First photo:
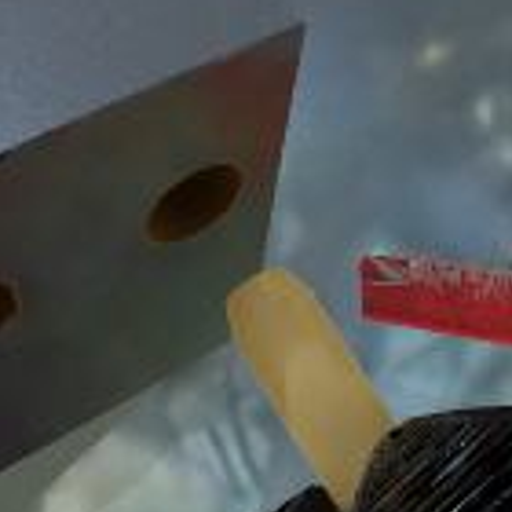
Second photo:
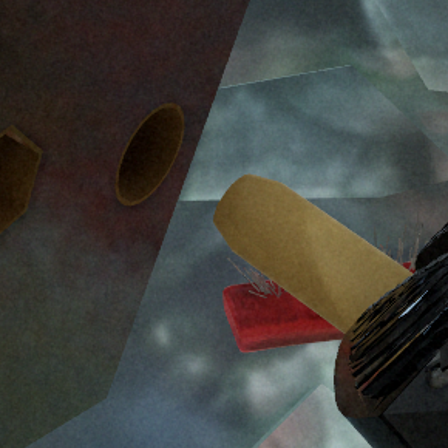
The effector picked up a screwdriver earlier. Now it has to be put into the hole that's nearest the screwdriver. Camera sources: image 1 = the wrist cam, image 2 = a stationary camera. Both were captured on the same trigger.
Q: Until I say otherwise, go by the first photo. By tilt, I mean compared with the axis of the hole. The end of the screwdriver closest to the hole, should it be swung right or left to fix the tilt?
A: It should be swung left.
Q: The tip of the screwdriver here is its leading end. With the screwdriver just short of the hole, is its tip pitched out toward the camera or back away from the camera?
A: Out toward the camera
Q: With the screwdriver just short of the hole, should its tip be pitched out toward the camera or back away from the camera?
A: Back away from the camera
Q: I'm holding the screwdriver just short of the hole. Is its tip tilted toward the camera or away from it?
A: Toward the camera.
